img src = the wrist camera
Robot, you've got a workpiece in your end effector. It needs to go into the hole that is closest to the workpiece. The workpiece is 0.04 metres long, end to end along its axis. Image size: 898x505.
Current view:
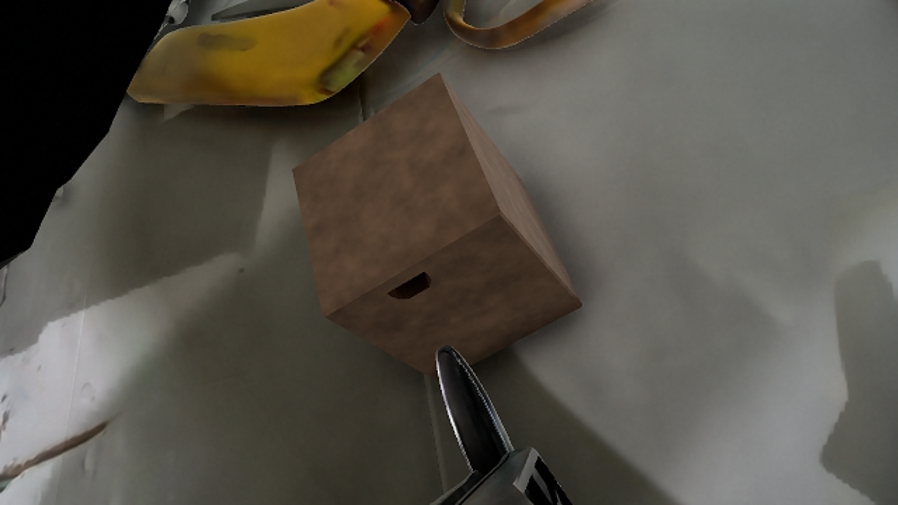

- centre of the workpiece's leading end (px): (445,347)
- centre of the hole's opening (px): (412,287)
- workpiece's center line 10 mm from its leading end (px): (470,404)
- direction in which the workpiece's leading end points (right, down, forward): [-0.39, -0.85, 0.34]
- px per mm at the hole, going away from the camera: 2.9
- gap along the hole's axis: 19.2 mm
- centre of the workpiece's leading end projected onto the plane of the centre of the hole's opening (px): (416,257)
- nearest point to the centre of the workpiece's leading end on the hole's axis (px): (439,375)
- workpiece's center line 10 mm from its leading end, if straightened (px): (463,402)
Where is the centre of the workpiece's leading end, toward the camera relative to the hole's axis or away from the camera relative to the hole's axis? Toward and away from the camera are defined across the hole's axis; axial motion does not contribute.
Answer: toward
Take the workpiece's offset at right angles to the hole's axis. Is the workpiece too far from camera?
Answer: No
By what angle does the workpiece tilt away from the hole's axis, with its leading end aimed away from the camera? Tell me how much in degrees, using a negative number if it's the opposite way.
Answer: -15
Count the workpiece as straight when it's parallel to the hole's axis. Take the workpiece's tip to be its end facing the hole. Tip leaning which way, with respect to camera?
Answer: Toward the camera.
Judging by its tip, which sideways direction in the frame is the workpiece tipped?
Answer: Left
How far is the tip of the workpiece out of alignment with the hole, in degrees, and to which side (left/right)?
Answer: 5 degrees, left
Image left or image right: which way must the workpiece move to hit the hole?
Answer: Image left
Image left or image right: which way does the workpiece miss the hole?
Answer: Image right
